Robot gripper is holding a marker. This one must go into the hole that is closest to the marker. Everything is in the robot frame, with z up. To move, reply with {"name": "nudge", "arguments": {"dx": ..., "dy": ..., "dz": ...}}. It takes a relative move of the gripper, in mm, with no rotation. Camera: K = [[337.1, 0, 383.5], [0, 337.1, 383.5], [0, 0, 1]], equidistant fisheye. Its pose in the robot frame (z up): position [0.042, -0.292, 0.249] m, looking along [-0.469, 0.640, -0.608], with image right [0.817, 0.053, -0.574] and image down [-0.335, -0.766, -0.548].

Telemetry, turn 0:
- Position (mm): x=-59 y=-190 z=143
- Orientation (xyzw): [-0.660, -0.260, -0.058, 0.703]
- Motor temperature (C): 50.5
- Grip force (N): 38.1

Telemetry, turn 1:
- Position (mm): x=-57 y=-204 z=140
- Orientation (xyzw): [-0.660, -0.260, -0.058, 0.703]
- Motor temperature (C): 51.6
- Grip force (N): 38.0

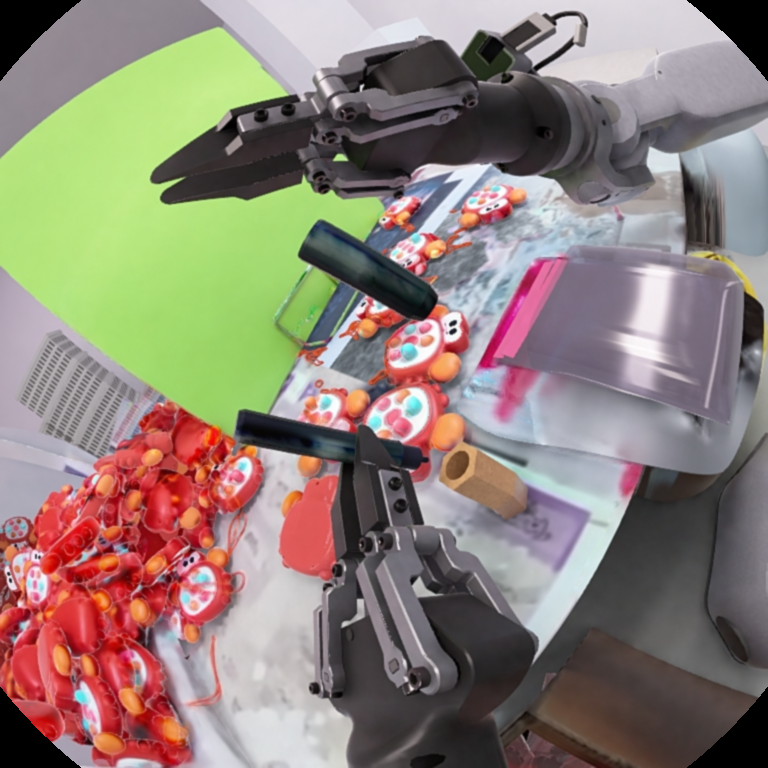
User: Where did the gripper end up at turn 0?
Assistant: x=-59 y=-190 z=143
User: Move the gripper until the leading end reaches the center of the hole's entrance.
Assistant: {"name": "nudge", "arguments": {"dx": 9, "dy": 2, "dz": -18}}
